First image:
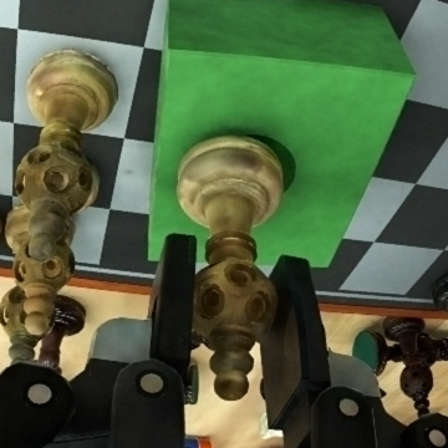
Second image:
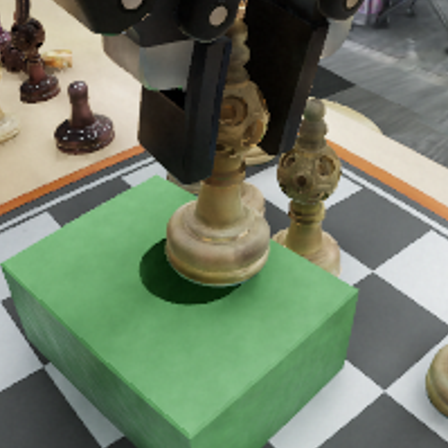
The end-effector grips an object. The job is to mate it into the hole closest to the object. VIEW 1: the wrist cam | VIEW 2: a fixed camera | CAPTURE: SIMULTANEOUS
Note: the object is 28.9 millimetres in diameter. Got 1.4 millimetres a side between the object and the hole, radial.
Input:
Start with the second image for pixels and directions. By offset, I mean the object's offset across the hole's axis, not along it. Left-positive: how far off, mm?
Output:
-7.0 mm

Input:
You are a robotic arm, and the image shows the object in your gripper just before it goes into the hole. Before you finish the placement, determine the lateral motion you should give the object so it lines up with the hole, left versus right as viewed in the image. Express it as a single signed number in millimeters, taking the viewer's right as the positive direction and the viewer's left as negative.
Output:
-7.0 mm

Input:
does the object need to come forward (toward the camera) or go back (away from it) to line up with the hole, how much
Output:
back, 0.9 mm

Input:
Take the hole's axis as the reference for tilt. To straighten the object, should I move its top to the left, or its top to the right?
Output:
Top to the left
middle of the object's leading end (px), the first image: (230, 172)
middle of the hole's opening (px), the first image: (241, 174)
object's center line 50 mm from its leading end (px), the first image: (233, 328)
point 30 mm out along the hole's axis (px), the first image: (251, 258)
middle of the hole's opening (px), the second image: (193, 265)
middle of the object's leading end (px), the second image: (217, 254)
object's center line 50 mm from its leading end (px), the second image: (224, 90)
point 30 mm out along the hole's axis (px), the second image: (186, 178)
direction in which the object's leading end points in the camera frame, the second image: [-0.06, 0.75, 0.66]
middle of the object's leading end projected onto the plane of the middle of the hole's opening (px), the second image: (217, 266)
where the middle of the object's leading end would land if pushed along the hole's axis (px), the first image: (229, 160)

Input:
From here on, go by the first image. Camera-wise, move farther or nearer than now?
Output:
Farther

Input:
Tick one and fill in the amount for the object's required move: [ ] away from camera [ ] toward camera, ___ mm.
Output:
Away from camera, 6.3 mm
